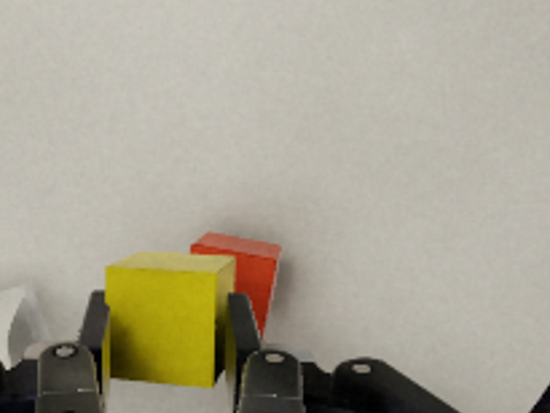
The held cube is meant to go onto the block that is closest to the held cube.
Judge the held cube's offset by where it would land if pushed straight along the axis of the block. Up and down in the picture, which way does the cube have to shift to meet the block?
Down

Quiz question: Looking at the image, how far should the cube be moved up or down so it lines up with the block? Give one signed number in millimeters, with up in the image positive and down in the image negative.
-3 mm

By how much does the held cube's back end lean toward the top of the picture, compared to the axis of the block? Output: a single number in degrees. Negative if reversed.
2

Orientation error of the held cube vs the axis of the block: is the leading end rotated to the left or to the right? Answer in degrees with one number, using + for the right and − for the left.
0

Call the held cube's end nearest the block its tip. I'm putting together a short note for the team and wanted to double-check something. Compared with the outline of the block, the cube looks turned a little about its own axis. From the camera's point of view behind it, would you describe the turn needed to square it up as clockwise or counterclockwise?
Clockwise

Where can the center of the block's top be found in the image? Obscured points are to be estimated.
[226, 293]

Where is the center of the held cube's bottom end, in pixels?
[185, 303]

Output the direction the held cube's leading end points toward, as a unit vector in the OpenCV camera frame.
[0.17, -0.20, 0.97]

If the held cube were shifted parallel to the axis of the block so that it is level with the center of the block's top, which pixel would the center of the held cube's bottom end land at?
[204, 282]
